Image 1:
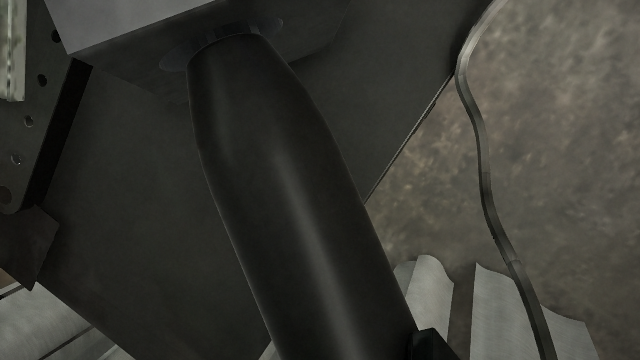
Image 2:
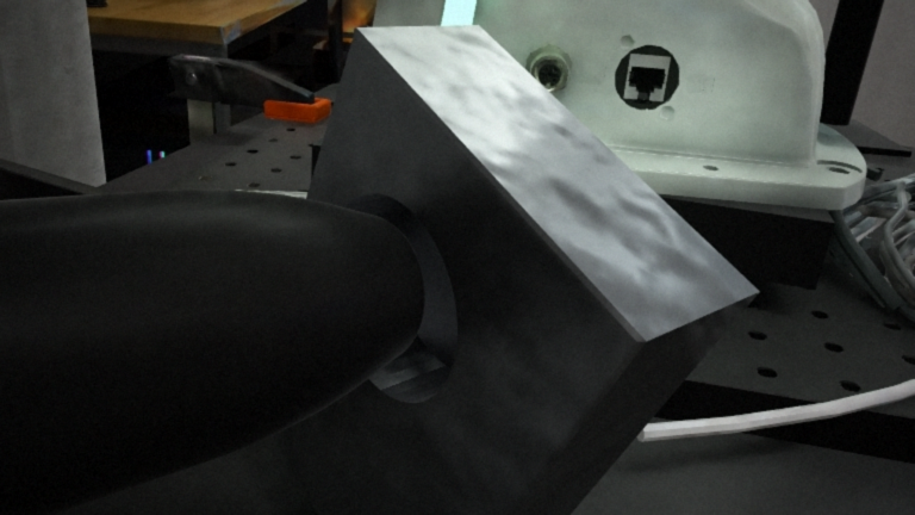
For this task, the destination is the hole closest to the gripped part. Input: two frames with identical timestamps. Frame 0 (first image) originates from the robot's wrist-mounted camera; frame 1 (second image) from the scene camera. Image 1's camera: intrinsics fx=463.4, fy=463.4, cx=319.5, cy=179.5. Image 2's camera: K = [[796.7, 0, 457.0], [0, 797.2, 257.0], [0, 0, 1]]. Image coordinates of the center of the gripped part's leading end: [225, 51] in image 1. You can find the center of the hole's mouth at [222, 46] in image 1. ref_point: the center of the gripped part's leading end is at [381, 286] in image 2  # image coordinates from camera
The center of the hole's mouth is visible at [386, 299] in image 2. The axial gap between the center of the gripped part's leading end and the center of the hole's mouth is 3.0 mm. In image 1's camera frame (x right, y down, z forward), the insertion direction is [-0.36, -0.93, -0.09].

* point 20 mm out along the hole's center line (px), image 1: [247, 108]
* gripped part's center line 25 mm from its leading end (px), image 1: [258, 130]
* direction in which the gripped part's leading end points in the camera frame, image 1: [-0.39, -0.92, 0.04]
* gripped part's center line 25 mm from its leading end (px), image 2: [258, 309]
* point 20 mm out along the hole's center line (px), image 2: [290, 327]
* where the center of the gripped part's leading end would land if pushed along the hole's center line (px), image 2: [395, 282]
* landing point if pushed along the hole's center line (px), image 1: [221, 41]

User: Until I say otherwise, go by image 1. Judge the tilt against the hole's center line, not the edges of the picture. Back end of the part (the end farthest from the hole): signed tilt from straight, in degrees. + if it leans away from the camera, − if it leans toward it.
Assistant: -7°

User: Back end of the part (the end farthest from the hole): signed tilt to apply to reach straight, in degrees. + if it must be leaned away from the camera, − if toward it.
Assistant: 7°

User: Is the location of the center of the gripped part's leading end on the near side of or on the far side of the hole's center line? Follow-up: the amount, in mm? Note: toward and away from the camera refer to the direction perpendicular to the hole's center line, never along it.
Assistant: 4.9 mm to the near side

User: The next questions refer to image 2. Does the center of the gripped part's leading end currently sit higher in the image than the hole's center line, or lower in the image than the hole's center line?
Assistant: higher

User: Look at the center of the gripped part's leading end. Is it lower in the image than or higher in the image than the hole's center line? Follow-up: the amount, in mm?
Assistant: 2.5 mm higher
